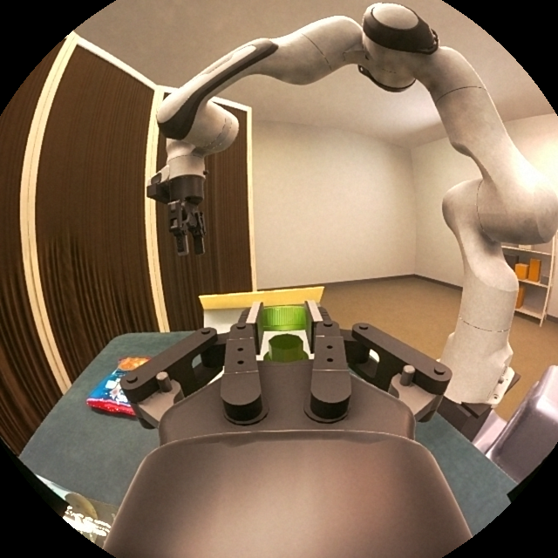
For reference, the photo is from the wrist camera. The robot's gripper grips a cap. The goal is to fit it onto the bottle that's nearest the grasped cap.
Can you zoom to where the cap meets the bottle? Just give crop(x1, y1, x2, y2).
crop(240, 270, 340, 370)
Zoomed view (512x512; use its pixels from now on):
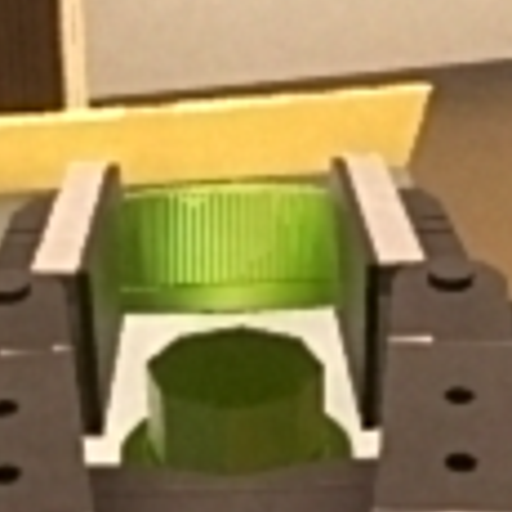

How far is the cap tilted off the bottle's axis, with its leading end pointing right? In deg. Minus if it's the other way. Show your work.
Leading end at [229, 312]
10 mm back along its center line: [227, 238]
If it were straight, that would be at [227, 243]
The difference has a component of 0.5 px left
At about 7.46 px/mm, that's 0.5 / 7.46 = 0.1 mm
Its rear end leans asin(0.1 / 10) = 1° that way, so its leading end points right
So: 1

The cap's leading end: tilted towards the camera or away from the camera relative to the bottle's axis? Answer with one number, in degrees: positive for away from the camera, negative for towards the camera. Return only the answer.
-26

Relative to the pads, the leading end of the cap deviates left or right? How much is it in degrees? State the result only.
0 degrees

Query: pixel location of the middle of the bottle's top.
[234, 364]

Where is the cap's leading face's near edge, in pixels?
[228, 311]

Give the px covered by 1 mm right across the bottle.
7.3

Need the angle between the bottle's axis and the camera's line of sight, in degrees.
62 degrees

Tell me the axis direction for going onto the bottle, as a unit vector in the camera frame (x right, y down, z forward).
[0.03, 0.98, 0.21]

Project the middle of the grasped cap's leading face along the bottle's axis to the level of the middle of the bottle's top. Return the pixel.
[231, 364]
